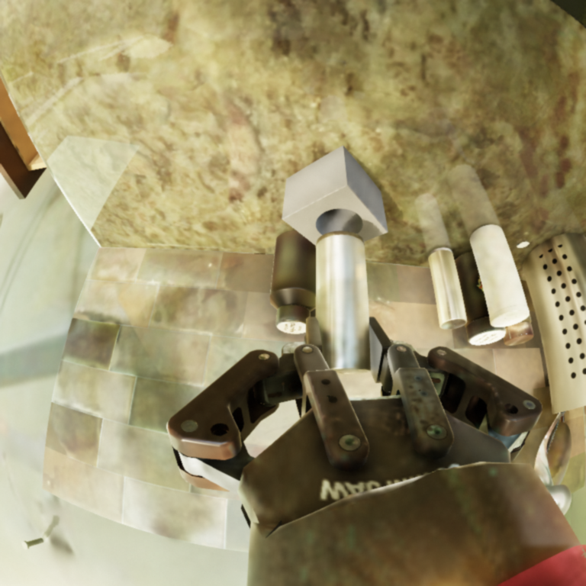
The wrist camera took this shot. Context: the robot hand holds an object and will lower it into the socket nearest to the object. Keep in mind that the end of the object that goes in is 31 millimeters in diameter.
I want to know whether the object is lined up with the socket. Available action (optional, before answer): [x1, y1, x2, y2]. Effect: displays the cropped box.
[220, 120, 520, 420]
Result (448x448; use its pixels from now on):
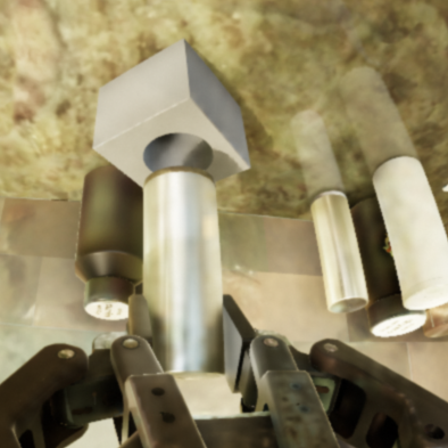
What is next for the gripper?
Tilt the object's tail end 7 deg to the near side, pivoting on its leading end. Move the object 5.5 mm to the far side. Then push it straight in.
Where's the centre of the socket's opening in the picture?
x=178, y=157
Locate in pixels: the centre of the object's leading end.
x=179, y=185
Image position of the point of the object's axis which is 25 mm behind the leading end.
x=181, y=239
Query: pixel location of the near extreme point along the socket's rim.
x=177, y=132
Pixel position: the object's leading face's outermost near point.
x=178, y=165
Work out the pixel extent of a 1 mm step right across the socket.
2.2
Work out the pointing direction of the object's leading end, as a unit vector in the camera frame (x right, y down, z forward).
[0.03, -0.93, 0.36]
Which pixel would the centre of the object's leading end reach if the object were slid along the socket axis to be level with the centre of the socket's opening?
x=177, y=149
